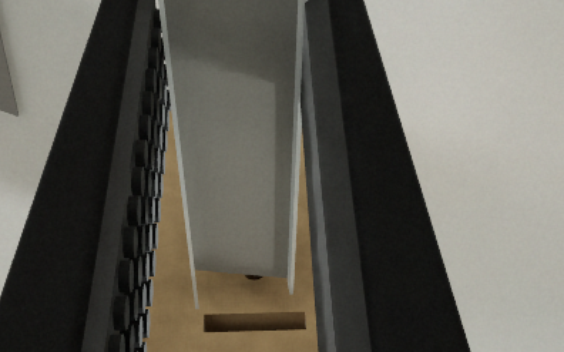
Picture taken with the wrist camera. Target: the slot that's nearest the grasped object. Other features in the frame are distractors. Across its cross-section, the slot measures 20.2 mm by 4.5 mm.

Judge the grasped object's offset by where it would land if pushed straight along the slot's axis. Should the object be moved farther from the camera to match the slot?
No
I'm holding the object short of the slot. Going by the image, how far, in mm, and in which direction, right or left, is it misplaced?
2 mm, left
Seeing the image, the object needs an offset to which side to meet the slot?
The right
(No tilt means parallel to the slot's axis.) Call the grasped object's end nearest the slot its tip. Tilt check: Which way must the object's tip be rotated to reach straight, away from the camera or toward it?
The tip must be rotated 13.7° toward the camera.
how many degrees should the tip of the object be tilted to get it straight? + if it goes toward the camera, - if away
+13.7°
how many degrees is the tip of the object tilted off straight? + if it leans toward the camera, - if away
-13.7°
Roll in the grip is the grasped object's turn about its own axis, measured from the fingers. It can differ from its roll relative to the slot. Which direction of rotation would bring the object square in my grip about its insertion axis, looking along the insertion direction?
Clockwise
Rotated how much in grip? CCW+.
+8.3°
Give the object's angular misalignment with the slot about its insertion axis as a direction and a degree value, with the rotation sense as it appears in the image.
anticlockwise 8.3 deg
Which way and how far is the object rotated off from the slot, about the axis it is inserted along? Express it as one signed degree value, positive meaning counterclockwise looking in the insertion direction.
+8.3°
